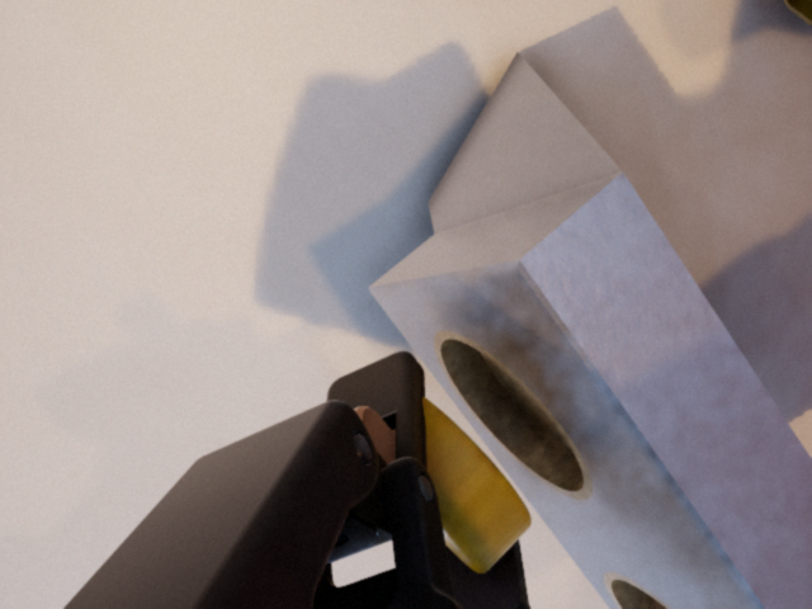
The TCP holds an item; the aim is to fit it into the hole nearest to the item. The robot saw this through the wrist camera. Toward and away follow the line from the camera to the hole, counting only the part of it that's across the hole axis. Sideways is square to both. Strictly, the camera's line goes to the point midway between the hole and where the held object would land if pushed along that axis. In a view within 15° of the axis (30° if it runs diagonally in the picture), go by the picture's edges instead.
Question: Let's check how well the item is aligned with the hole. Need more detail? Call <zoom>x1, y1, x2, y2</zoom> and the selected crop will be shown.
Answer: <zoom>360, 259, 710, 609</zoom>
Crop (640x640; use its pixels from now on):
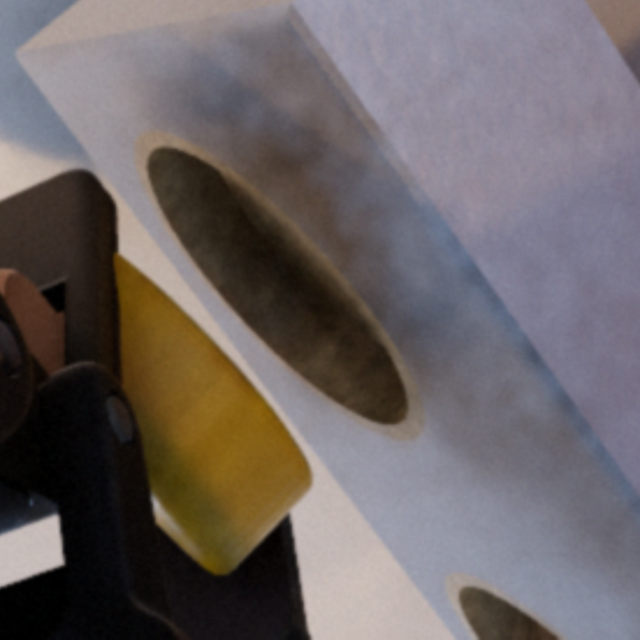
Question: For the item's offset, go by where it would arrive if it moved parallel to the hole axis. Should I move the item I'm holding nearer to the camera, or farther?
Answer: I should move it nearer.
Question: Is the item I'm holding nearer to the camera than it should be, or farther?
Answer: It's farther than it should be.
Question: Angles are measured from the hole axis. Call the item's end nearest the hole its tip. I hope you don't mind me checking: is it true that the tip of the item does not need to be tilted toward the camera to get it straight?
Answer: Yes
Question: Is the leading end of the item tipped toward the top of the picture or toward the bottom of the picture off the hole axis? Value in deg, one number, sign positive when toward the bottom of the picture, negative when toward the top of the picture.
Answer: -1
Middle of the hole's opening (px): (269, 286)
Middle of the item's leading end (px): (192, 352)
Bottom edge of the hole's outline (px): (397, 424)
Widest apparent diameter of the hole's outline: 368 px
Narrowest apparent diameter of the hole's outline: 98 px
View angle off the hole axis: 74 degrees
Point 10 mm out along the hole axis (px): (209, 342)
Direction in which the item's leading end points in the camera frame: [0.73, -0.64, 0.23]
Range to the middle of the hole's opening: 16.4 cm
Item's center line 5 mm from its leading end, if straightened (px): (162, 380)
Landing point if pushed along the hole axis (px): (255, 294)
